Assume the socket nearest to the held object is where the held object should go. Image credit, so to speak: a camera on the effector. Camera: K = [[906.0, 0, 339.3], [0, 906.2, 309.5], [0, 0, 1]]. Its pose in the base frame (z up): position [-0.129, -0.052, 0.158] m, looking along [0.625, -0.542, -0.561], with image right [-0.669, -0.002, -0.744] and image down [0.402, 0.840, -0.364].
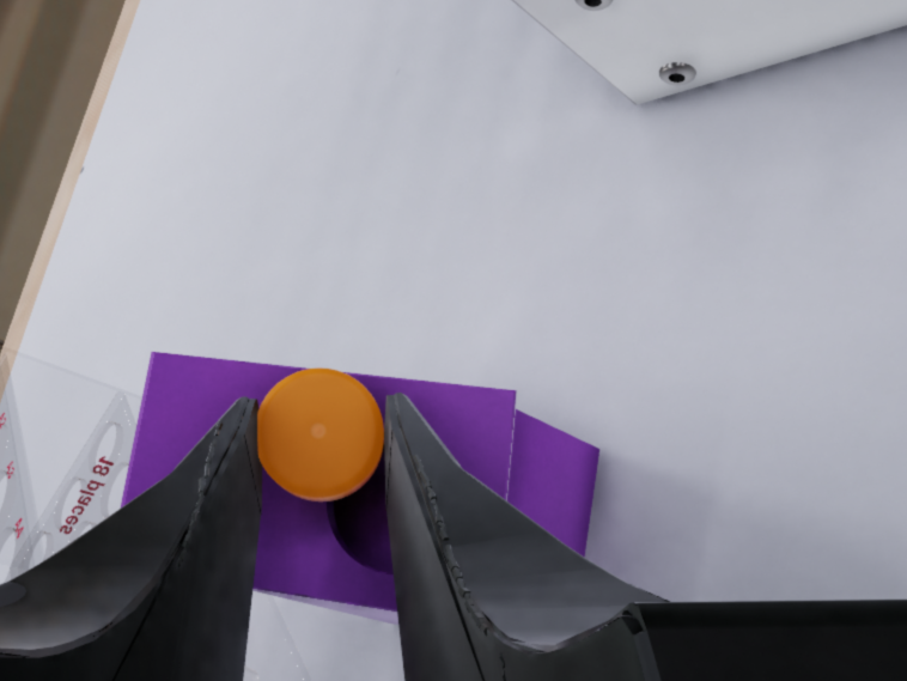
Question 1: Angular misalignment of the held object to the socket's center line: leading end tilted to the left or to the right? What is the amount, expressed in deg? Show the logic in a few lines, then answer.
Leading end at (321, 438)
10 mm back along its center line: (318, 431)
If it were straight, that would be at (309, 430)
The difference has a component of 8.9 px to the right
At about 6.14 px/mm, that's 8.9 / 6.14 = 1.4 mm
Its tail end leans asin(1.4 / 10) = 8° that way, so its leading end points to the left
Final answer: Left, 8 deg

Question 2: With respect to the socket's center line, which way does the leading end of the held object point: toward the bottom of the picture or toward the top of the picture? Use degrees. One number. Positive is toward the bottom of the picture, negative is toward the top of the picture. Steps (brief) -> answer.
Leading end at (321, 438)
10 mm back along its center line: (318, 431)
If it were straight, that would be at (309, 430)
The difference has a component of 1.5 px toward the bottom of the picture
At about 6.25 px/mm, that's 1.5 / 6.25 = 0.2 mm
Its tail end leans asin(0.2 / 10) = 1° that way, so its leading end points toward the top of the picture
Final answer: -1

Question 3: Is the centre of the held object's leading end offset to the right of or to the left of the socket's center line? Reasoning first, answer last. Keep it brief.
Leading end at (321, 438), socket at (395, 501)
Gap along the axis ≈ 3.1 mm
Pushed straight in, it lands at (325, 441)
Its miss has a component of 70.2 px to the left
Scale that way ≈ 5.79 px/mm
Offset = 70.2 / 5.79 = 12.1 mm
Final answer: Left

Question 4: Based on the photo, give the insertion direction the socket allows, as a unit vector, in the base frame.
[0.58, -0.29, -0.76]

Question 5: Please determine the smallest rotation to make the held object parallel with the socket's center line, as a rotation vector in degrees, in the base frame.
[3, 8, -1]

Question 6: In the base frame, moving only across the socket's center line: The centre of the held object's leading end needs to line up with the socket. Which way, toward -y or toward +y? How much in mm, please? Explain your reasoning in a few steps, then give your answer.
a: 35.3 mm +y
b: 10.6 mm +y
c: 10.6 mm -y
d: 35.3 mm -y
Move to the right ≈ 12.1 mm, along [-0.78, 0.05, -0.62]
Move toward the bottom of the picture ≈ 10.4 mm, along [0.21, 0.96, -0.19]
y: 12.1 × 0.05 + 10.4 × 0.96 = 10.6 mm
Final answer: b

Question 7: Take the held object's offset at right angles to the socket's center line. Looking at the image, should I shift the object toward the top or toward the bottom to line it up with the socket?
Shift it toward the bottom of the image.

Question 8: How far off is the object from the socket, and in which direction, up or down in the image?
10.4 mm up

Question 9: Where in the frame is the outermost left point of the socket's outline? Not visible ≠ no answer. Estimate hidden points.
(326, 501)

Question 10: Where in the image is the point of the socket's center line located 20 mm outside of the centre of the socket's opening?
(379, 491)

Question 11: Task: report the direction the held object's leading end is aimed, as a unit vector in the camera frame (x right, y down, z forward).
[0.03, 0.25, 0.97]
